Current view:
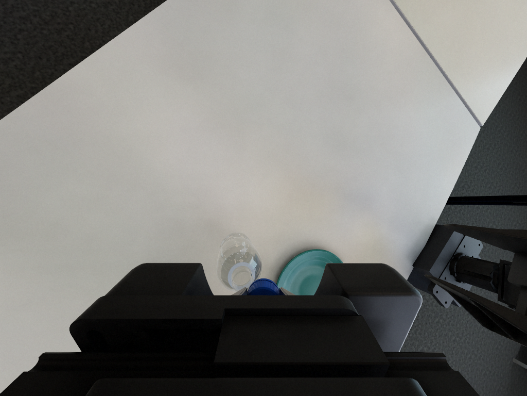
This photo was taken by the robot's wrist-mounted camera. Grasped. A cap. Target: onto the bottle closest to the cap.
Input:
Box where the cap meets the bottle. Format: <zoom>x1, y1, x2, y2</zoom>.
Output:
<zoom>210, 230, 310, 330</zoom>
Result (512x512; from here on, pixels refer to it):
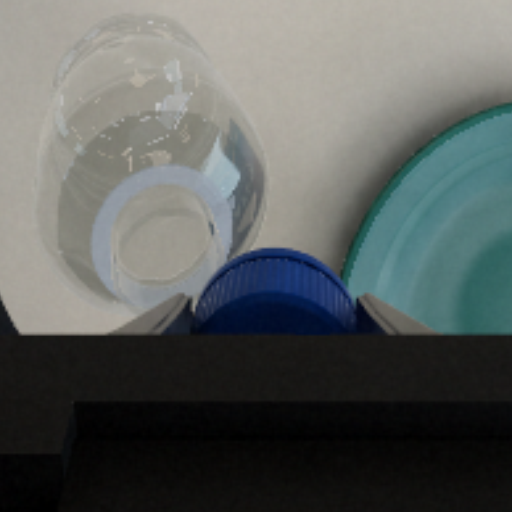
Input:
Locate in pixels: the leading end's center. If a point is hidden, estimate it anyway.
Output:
[275, 331]
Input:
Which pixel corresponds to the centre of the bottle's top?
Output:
[168, 264]
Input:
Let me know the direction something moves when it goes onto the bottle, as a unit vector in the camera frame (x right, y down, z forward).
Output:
[-0.23, 0.03, 0.97]
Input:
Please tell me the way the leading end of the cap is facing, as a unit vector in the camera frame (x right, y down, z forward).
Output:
[0.03, 0.01, 1.00]
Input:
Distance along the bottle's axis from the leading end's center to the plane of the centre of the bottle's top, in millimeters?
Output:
30.4 mm
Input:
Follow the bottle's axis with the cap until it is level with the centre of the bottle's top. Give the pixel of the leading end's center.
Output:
[243, 250]
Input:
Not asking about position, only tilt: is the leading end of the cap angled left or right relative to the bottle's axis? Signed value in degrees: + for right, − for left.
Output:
14.6
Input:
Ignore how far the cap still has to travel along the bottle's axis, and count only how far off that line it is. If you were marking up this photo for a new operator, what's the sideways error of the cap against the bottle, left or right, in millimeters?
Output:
Right, 15.7 mm
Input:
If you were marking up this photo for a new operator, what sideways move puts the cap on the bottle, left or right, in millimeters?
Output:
Left, 15.7 mm
